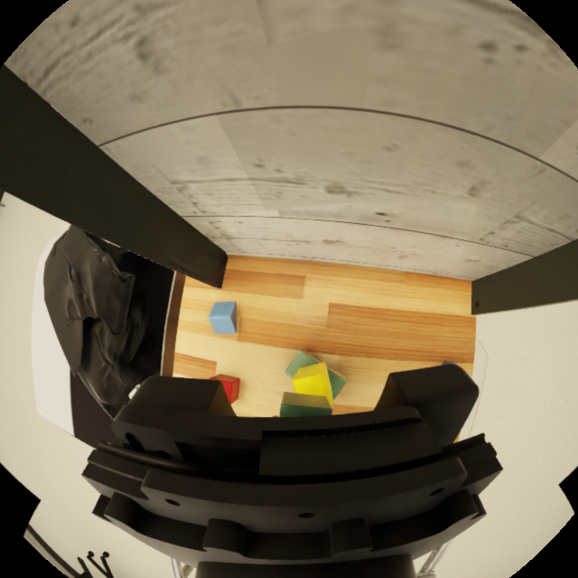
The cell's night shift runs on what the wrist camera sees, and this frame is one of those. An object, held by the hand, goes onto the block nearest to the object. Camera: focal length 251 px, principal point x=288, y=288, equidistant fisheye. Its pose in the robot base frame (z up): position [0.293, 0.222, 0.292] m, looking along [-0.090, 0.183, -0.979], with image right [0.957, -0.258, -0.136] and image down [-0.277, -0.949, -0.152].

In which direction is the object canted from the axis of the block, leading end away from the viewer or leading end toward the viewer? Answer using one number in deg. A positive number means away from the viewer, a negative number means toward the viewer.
1.5

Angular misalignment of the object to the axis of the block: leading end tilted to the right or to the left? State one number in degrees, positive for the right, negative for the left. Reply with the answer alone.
-6.4

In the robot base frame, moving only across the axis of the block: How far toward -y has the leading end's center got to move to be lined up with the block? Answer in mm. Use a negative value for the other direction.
-4

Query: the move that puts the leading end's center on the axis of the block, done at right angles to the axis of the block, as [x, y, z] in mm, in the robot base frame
[6.4, 4.2, 0.0]

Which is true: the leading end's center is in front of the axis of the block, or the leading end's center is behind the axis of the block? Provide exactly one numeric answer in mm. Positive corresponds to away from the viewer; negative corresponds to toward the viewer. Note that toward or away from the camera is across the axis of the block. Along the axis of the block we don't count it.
7

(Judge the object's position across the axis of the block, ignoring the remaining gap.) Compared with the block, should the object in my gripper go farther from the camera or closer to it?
It should go closer to the camera.

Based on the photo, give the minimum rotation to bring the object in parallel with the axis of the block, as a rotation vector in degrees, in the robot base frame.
[-2, -6, 0]

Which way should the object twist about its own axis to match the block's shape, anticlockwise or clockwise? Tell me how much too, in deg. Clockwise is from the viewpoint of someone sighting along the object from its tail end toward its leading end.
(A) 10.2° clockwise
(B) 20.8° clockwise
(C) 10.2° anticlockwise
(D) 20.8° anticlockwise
D

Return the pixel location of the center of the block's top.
x=312, y=392

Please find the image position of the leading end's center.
x=302, y=413

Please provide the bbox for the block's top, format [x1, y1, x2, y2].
[291, 372, 333, 412]

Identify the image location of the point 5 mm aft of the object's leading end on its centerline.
x=302, y=416

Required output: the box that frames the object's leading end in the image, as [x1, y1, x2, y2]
[278, 391, 326, 434]

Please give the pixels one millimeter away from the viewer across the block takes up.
1.2

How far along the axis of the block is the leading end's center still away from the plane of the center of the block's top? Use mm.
Hard to tell from this far: about 22 to 43 mm. A closer look would settle it.

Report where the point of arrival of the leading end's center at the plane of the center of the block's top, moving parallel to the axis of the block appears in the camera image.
x=306, y=399

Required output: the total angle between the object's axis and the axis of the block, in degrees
6.6
